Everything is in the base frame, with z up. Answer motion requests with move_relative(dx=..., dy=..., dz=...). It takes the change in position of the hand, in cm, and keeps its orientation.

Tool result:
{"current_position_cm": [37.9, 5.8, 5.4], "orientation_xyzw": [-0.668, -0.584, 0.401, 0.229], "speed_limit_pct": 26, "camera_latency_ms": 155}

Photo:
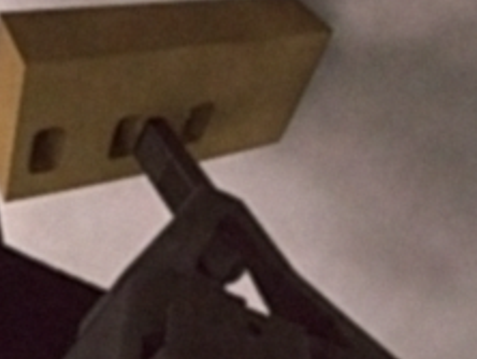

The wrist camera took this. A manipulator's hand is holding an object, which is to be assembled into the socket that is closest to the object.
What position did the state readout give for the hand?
[37.9, 5.8, 5.4]
